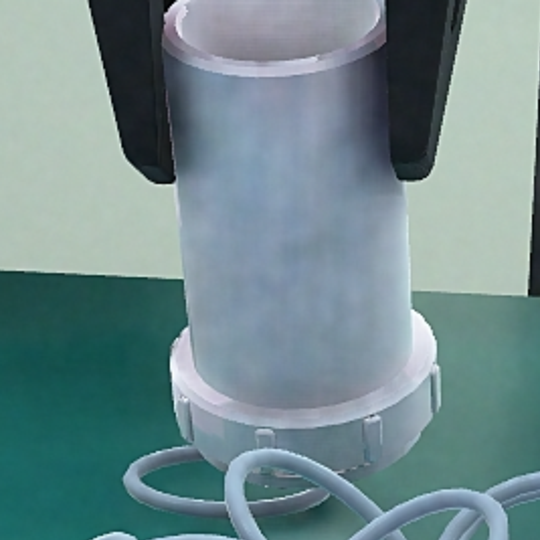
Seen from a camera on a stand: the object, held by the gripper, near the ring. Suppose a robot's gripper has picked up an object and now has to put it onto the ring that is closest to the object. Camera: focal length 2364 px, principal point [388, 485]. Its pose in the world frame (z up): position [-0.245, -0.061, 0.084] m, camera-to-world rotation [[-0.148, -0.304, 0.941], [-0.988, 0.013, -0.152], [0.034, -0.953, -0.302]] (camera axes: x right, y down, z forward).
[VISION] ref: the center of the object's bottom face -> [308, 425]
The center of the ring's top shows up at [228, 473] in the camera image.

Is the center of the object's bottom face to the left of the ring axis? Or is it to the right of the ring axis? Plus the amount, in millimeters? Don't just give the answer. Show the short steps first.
Lower end at [308, 425], ring at [228, 473]
Gap along the axis ≈ 5.9 mm
Pushed straight on, it lands at [307, 474]
Its miss has a component of 78.4 px to the right
Scale that way ≈ 8.72 px/mm
Offset = 78.4 / 8.72 = 9.0 mm
=> right, 9.0 mm
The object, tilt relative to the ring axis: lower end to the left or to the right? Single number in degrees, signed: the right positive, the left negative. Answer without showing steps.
5
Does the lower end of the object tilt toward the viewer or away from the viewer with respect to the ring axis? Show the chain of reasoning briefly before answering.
If it were straight, the object would be seen about 74° from end-on
It's seen about 56° from end-on
Its tail end leans 74 - 56 = 18° toward the viewer, so its lower end points away from the viewer
=> away
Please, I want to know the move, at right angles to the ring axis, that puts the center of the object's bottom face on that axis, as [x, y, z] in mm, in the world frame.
[1.0, 8.9, 0.0]
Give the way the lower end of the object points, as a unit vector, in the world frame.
[0.30, -0.12, -0.95]
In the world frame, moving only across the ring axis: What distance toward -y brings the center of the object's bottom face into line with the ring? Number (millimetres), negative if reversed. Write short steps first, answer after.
Move to the right ≈ -9.0 mm, along [-0.11, -0.99, 0.00]
Move away from the viewer ≈ 0.0 mm, along [0.99, -0.11, 0.00]
y: -9.0 × -0.99 + 0.0 × -0.11 = 8.9 mm
=> -8.9
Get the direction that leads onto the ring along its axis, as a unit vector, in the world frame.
[0.00, 0.00, -1.00]
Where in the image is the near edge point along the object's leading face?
[312, 493]
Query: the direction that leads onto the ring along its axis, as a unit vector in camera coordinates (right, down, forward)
[-0.03, 0.95, 0.30]
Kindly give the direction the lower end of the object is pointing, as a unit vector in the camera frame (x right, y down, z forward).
[0.04, 0.81, 0.59]
